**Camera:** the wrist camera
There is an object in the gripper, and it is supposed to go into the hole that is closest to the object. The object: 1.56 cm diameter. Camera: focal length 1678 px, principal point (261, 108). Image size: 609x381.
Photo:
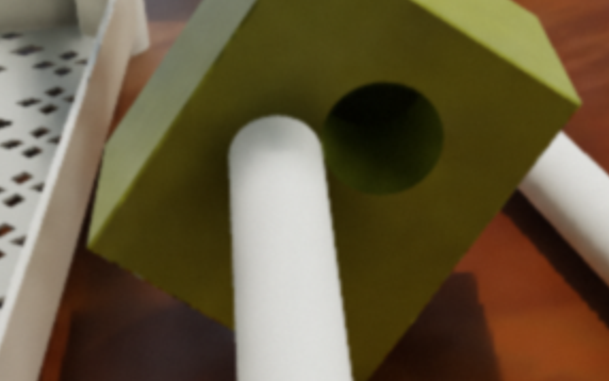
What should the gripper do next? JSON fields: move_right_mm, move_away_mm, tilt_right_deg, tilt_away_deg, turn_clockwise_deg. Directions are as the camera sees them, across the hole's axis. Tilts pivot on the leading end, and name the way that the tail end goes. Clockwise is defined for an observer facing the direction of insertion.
{"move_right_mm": 18.3, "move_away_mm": 2.6, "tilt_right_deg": 0, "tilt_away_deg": -9, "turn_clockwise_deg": 0}
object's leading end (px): (275, 155)
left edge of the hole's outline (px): (321, 147)
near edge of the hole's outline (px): (375, 82)
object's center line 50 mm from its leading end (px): (291, 341)
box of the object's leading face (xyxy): [229, 115, 321, 194]
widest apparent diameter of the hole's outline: 123 px
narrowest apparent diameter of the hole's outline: 112 px
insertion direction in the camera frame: [-0.01, -0.37, 0.93]
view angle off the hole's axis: 23.4°
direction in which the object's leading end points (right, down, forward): [-0.04, -0.50, 0.86]
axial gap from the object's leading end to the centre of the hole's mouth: 6.7 mm
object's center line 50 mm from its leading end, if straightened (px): (283, 297)
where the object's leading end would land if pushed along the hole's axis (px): (274, 139)
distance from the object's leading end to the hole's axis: 18.5 mm
